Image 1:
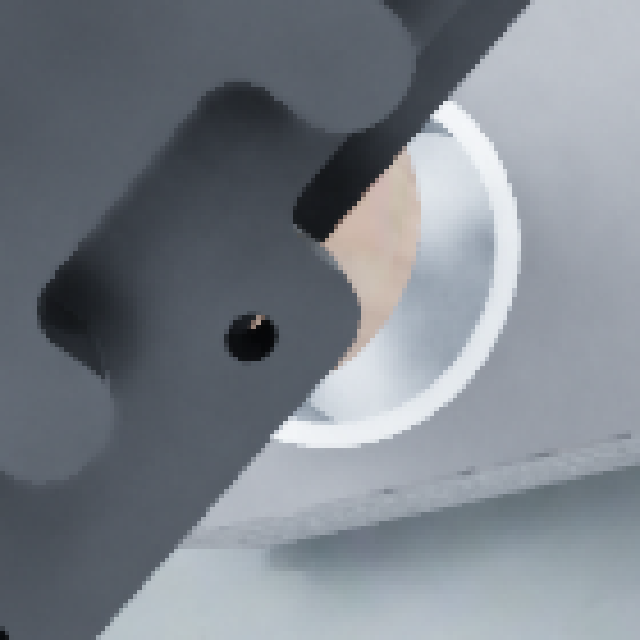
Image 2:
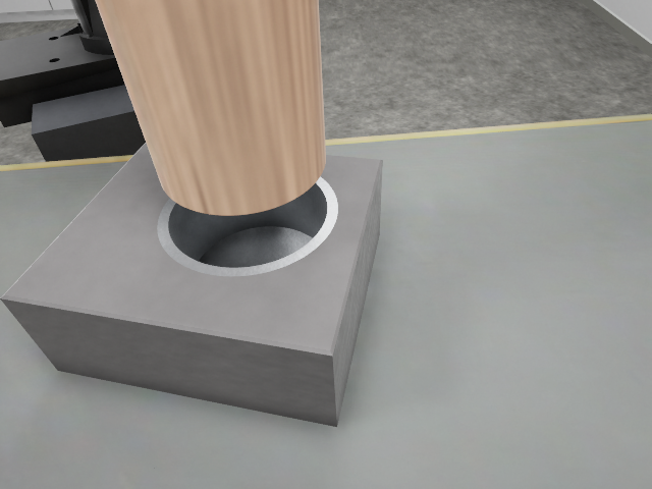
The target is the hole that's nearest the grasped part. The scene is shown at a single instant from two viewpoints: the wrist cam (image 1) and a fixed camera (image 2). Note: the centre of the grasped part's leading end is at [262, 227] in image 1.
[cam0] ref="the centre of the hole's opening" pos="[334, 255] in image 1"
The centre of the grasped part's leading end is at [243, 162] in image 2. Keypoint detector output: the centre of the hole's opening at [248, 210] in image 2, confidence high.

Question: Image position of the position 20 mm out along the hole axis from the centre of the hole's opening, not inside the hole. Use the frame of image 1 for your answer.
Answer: [272, 230]
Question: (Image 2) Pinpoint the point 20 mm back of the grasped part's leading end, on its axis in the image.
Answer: [230, 91]
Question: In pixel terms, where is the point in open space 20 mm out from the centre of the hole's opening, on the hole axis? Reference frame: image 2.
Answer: [236, 152]
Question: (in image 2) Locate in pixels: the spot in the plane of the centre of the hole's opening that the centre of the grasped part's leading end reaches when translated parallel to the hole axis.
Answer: [254, 214]
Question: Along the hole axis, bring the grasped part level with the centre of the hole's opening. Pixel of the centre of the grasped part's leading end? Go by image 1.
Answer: [318, 249]
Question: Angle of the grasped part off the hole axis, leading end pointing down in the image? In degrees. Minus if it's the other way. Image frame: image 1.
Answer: +1
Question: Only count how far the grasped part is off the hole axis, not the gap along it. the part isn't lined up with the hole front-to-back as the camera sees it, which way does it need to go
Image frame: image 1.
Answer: forward, toward the camera
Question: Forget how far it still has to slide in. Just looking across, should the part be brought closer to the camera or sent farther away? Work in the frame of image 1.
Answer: closer
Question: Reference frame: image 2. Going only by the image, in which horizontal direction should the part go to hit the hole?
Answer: Leftward
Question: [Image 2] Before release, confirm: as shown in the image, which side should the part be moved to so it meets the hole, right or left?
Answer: Left
